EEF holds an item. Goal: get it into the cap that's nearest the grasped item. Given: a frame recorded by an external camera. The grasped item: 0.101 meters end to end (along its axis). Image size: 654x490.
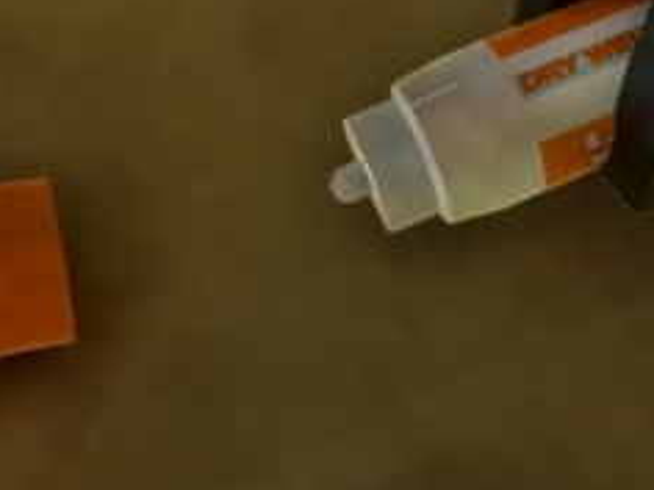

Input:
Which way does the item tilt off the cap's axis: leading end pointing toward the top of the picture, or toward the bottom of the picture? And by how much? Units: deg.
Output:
down, 13°

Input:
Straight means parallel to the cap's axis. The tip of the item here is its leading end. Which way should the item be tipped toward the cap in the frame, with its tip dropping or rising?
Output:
rising

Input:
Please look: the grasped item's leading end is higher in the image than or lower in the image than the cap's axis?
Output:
higher

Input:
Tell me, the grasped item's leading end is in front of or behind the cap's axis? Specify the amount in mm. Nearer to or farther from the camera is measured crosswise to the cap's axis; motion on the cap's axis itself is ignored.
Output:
Hard to tell from this view: probably between 4.0 mm in front and 13.0 mm behind. I'd look again from closer, or from another side.

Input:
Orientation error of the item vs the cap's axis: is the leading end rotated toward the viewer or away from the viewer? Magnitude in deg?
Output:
away, 17°

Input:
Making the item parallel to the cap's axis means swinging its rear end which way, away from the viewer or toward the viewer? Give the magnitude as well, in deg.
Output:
away, 17°

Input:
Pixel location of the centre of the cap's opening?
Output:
(58, 259)

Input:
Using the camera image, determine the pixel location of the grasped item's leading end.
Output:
(331, 190)

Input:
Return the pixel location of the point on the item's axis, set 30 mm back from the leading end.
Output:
(592, 83)

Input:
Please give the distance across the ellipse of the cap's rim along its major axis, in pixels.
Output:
148 px

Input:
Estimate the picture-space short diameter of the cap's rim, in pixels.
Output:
10 px

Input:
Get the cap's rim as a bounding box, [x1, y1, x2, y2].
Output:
[46, 186, 72, 333]

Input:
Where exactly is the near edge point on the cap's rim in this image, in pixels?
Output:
(64, 260)

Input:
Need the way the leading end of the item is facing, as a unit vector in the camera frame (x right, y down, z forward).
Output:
[-0.91, 0.37, -0.16]

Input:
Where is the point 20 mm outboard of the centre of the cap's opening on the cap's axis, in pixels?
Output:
(259, 226)

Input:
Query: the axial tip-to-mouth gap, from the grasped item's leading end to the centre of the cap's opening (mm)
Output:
28.5 mm

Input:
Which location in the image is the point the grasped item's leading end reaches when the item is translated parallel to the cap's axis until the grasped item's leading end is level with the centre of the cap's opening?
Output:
(53, 235)

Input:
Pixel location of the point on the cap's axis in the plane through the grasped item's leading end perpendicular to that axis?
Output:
(340, 212)
